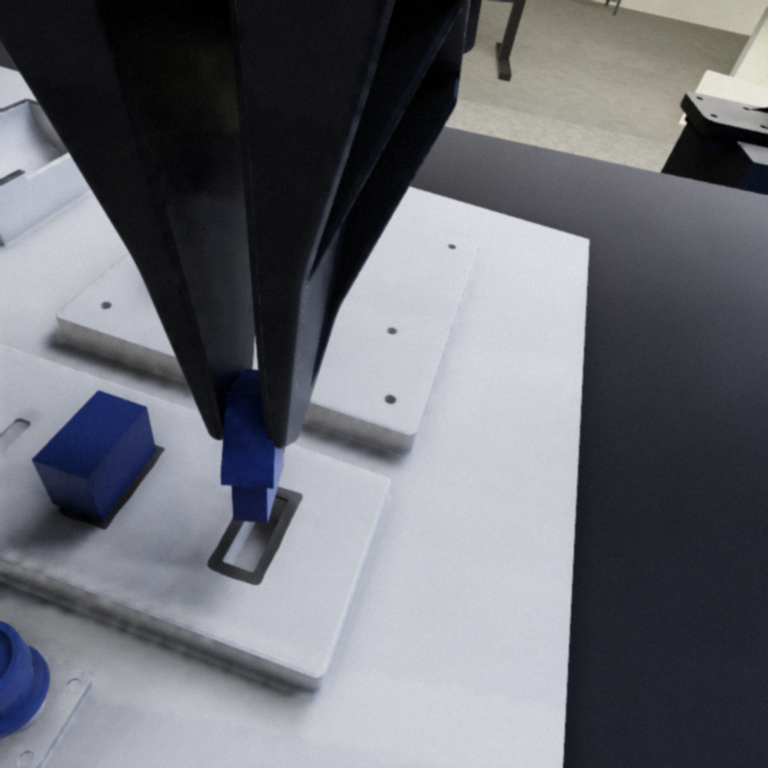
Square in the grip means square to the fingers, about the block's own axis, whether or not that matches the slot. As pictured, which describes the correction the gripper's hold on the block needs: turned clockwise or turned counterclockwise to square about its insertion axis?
It needs to be turned clockwise.

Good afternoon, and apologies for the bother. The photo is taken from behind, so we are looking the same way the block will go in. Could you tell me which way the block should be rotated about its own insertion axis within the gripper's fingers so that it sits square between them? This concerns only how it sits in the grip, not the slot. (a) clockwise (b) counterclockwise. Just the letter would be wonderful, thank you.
a

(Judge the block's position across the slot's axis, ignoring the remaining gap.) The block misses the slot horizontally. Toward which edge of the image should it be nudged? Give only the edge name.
left

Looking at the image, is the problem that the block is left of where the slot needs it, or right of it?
It's right of it.

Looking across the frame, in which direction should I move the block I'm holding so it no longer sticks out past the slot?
To the left.

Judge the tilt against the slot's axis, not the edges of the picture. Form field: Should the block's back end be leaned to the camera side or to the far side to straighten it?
The back end should be leaned 19° to the camera side.

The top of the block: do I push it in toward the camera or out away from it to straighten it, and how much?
In toward the camera, 19 degrees

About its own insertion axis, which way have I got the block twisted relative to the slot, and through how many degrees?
Counterclockwise, through 14 degrees.

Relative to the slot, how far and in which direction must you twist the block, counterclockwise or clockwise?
Twist it 14° clockwise.
